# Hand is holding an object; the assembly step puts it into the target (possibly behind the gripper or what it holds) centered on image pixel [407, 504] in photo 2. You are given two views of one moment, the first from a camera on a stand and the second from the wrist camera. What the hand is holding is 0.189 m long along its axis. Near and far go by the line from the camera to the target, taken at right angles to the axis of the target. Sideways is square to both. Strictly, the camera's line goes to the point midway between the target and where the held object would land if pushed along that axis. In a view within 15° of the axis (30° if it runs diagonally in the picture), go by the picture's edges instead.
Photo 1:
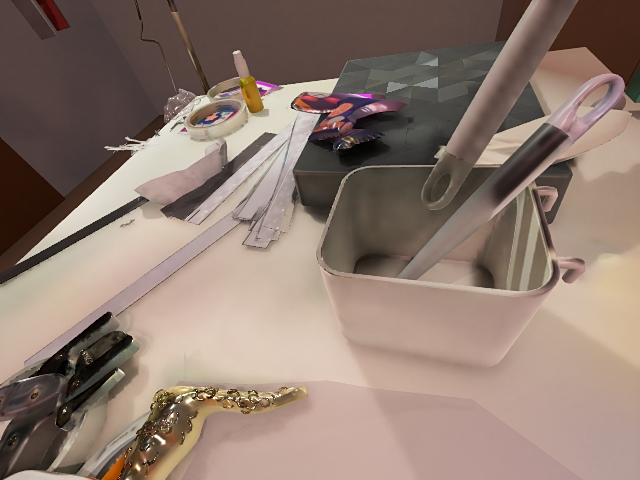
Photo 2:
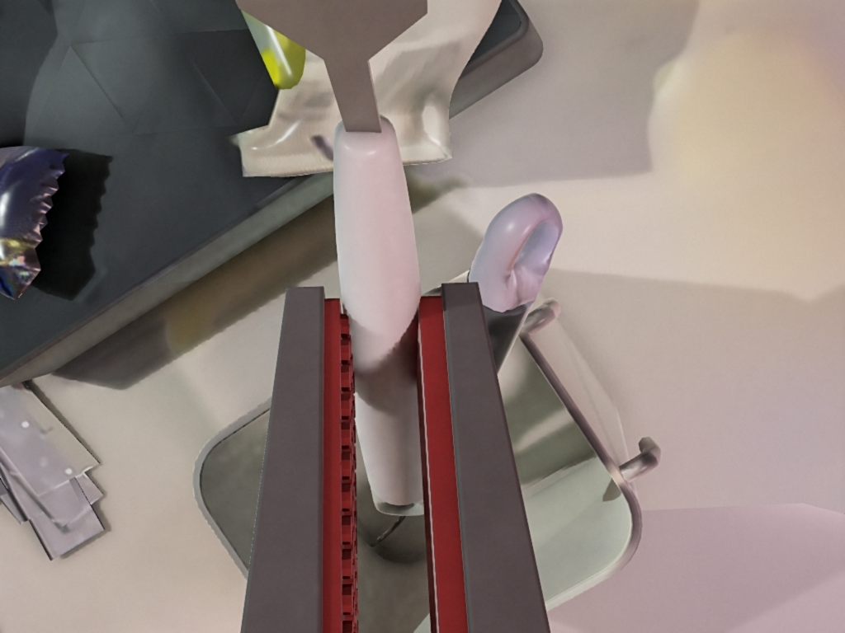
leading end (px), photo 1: (428, 208)
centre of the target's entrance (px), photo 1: (426, 214)
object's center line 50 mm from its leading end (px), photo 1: (498, 92)
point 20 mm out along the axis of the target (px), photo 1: (429, 179)
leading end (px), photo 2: (404, 503)
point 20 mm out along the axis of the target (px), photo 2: (390, 536)
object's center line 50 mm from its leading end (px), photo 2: (396, 433)
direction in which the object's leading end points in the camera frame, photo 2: [0.01, 0.44, 0.90]
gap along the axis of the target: 3.0 mm
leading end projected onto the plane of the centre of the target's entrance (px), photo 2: (406, 499)
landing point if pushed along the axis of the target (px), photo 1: (427, 213)
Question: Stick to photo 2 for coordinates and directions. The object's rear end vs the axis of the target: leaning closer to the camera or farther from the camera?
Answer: closer
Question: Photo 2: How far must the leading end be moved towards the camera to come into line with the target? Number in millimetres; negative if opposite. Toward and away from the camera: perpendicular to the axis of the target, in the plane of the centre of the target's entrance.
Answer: -0.9
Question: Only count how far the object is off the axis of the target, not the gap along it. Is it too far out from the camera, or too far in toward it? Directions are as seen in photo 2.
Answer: Too far in toward the camera, 0.9 mm.
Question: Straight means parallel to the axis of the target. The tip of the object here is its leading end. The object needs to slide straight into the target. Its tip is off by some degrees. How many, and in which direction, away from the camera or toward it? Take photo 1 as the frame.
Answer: 27 degrees, toward the camera.
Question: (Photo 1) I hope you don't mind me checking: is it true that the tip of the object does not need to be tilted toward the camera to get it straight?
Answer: Yes
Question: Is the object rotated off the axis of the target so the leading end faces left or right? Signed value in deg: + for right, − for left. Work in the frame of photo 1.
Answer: -24
